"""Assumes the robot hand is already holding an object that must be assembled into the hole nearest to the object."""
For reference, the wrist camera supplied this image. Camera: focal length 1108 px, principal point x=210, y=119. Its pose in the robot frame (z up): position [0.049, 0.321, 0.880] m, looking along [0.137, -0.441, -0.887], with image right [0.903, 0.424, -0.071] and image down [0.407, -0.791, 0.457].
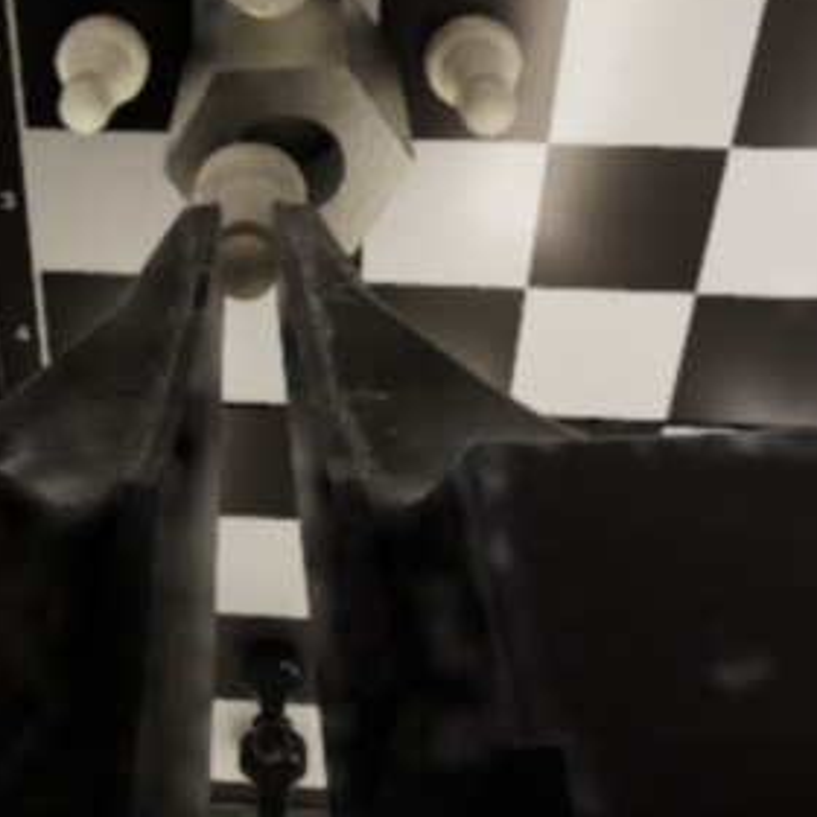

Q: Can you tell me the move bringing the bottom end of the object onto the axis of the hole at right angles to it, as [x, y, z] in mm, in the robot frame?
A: [3.6, 4.5, 0.0]

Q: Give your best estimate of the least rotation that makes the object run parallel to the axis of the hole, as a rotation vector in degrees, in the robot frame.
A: [1, 0, 0]

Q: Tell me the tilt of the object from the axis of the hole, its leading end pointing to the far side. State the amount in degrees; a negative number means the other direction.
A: 1

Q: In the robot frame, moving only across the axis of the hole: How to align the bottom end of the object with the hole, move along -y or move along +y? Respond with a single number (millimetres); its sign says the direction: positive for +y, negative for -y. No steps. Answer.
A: 4.5

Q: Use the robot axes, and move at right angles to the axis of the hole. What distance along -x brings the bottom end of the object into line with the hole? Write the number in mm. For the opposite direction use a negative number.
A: -3.6

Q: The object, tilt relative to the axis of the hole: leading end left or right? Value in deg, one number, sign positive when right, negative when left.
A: 0

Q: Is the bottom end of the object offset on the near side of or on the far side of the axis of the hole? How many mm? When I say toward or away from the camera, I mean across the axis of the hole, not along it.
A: far side, 2.7 mm

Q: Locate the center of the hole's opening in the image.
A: x=286, y=166

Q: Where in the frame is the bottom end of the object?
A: x=250, y=190

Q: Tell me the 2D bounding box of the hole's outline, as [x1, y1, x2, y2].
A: [229, 115, 345, 215]

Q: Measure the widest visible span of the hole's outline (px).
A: 116 px

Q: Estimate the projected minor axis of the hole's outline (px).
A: 100 px

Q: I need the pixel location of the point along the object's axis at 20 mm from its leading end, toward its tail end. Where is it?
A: x=245, y=267

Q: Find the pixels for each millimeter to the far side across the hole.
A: 6.0

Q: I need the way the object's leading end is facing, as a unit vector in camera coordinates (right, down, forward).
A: [0.07, -0.44, 0.90]

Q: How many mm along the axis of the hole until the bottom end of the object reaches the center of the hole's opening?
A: 2.7 mm

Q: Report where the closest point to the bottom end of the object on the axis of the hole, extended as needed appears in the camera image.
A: x=286, y=175

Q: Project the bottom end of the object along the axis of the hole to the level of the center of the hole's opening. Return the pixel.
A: x=251, y=180
